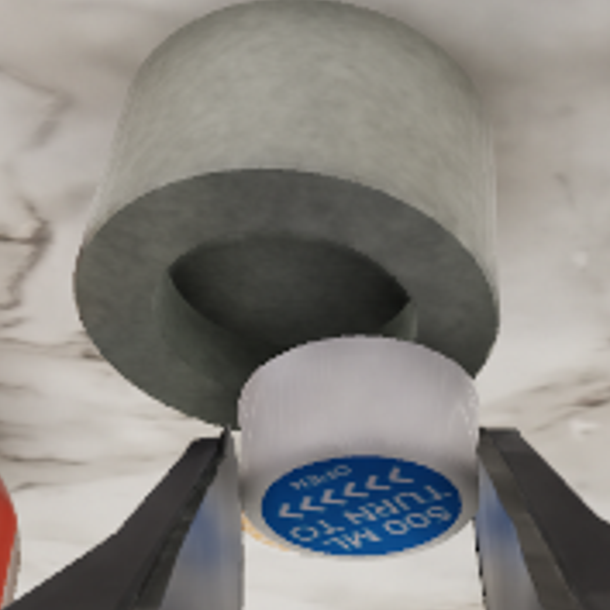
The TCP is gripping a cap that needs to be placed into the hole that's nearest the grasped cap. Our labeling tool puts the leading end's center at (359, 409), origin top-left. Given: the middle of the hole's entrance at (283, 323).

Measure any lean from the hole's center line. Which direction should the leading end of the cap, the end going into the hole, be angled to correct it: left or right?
right
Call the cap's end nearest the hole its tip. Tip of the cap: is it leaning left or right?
Left.
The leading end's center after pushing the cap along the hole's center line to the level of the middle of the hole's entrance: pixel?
(360, 395)
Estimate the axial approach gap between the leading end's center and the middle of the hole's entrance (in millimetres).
2.2 mm
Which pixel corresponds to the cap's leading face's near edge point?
(369, 334)
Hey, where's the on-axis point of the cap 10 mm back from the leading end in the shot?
(360, 475)
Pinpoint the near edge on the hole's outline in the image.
(288, 232)
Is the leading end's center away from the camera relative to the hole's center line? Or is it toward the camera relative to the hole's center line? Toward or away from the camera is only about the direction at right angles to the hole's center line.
away
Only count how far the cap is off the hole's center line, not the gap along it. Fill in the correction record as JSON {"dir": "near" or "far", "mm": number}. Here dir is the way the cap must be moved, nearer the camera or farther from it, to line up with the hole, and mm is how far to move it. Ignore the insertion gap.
{"dir": "near", "mm": 13.6}
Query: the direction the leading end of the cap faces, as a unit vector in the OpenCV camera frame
[-0.03, -0.76, 0.65]
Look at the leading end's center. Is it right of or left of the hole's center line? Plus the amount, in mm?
right, 10.4 mm
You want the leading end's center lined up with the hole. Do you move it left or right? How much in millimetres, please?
left, 10.4 mm
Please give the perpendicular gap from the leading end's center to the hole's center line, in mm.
17.1 mm
